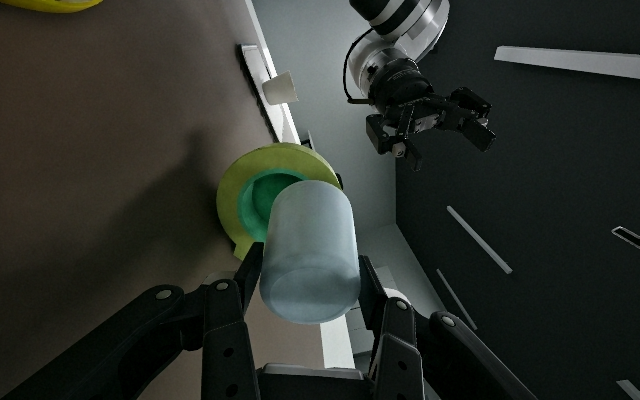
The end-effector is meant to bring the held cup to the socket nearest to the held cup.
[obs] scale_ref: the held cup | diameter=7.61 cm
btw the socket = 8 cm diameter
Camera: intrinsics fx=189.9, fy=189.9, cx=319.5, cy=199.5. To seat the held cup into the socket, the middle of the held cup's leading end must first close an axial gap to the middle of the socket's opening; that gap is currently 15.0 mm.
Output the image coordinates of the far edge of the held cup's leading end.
(304, 248)
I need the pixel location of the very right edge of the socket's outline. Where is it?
(320, 219)
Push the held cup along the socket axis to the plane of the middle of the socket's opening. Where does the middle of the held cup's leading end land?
(311, 211)
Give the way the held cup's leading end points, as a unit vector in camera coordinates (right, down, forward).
[-0.03, -0.44, 0.90]
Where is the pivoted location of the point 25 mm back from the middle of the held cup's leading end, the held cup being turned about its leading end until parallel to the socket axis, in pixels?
(311, 231)
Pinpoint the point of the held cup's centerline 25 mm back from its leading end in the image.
(311, 233)
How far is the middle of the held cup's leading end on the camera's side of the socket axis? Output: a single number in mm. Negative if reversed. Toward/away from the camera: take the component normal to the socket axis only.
7.2
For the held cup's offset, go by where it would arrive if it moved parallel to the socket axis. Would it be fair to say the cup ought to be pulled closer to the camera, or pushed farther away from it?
pushed
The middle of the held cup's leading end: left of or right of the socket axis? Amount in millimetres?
29.5 mm right
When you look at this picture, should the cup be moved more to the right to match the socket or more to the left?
left
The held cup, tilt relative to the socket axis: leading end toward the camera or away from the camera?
toward
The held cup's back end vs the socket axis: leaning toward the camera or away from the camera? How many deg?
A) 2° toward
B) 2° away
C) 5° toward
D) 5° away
D
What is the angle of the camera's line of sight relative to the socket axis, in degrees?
27
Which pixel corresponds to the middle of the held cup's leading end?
(311, 217)
